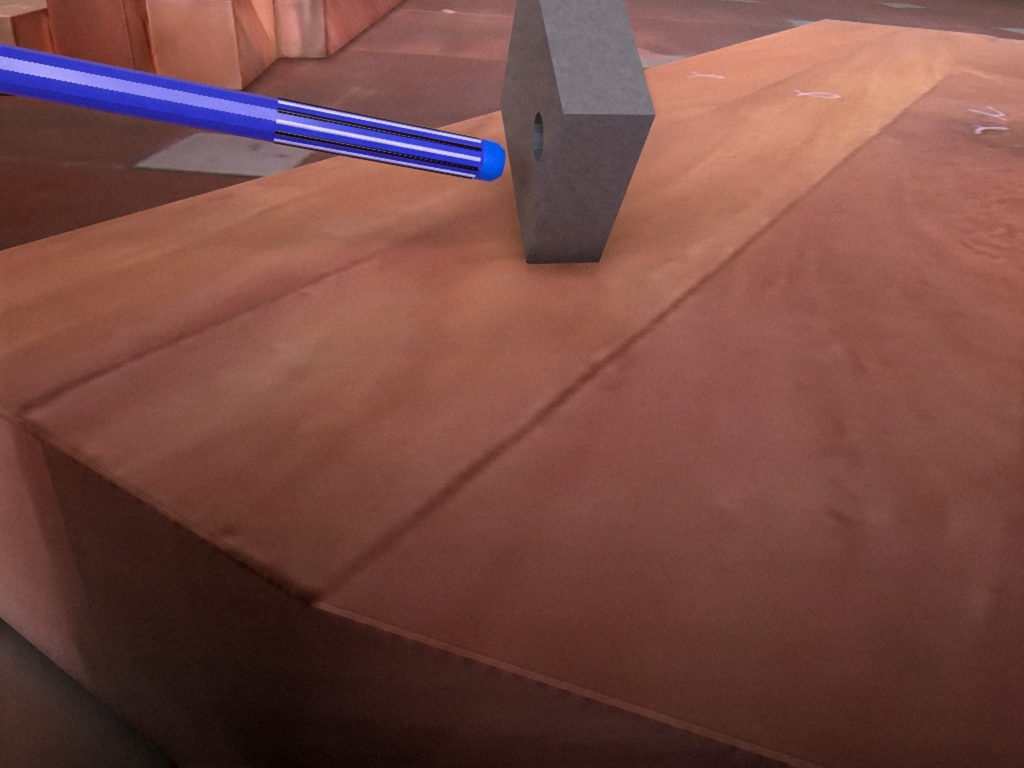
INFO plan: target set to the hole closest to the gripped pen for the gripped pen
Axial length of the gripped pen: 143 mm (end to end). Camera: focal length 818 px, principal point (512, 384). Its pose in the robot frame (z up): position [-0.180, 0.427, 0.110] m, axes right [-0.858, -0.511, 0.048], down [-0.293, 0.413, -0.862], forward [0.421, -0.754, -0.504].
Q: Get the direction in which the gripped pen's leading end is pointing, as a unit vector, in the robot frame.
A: [-0.68, -0.70, -0.20]
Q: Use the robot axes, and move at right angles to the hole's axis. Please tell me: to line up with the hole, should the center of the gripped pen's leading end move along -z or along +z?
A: +z
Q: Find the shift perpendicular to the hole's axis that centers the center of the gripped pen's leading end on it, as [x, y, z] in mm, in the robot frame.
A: [0.4, -0.4, 4.2]
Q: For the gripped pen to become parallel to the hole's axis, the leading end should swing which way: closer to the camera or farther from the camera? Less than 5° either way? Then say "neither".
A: closer
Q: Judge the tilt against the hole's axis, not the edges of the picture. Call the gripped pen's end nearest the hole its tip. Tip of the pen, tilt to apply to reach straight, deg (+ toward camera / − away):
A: 7°
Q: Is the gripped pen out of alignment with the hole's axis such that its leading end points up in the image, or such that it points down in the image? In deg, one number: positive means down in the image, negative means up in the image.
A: +10
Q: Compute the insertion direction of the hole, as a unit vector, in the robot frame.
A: [-0.75, -0.66, 0.00]
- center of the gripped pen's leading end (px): (500, 163)
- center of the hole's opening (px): (538, 137)
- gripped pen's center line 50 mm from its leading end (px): (185, 103)
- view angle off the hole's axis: 78°
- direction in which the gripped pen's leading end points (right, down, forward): [0.94, 0.09, 0.34]
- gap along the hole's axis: 6.4 mm
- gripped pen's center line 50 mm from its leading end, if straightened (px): (191, 163)
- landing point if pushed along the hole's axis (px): (537, 163)
